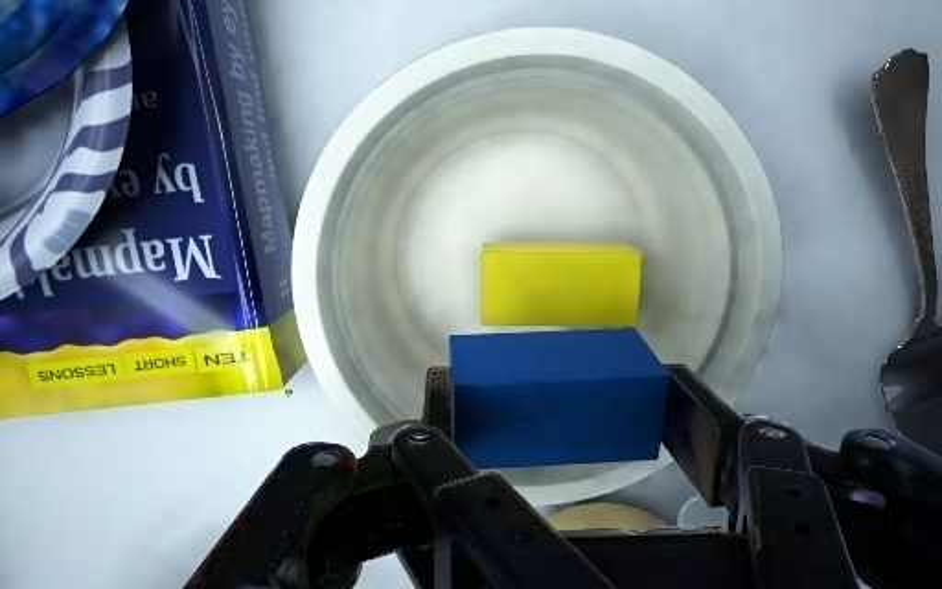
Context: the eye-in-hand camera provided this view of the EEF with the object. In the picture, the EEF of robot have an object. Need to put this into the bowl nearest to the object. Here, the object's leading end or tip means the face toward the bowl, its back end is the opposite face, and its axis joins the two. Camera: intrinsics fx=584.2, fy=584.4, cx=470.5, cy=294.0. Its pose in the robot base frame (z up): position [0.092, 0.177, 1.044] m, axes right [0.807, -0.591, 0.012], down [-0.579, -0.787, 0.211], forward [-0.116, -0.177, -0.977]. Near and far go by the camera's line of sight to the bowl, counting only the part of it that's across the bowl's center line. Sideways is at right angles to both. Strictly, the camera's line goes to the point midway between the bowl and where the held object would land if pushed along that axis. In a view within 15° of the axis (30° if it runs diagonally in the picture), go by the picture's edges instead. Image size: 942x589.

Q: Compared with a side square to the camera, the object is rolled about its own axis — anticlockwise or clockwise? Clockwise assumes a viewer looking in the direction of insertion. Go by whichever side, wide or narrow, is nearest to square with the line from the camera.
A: clockwise
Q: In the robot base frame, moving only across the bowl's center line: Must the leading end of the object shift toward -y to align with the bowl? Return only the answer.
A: no
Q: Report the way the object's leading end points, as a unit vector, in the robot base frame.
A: [0.06, 0.19, -0.98]
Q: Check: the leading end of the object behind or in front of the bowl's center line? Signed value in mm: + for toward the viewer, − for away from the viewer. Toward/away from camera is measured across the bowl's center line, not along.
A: -23.7
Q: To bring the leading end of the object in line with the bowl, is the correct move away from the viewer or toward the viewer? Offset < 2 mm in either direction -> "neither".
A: toward
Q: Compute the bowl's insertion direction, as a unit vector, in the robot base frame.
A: [0.00, 0.00, -1.00]
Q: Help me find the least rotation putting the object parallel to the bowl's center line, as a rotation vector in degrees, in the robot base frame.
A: [-11, 4, 0]
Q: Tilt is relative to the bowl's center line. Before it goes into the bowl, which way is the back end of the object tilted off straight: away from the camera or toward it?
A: The back end is tilted 11° away from the camera.
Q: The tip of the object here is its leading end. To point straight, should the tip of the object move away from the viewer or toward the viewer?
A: away
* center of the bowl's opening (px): [538, 285]
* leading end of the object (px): [541, 370]
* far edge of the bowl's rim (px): [623, 465]
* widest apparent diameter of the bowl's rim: 440 px
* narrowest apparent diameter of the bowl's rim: 423 px
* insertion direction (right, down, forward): [-0.01, -0.21, 0.98]
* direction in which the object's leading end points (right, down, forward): [-0.07, -0.39, 0.92]
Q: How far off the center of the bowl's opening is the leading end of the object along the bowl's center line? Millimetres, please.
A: Hard to tell from nearly end-on: roughly 1 to 20 mm. A look from the side would help.
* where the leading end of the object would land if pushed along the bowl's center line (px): [538, 363]
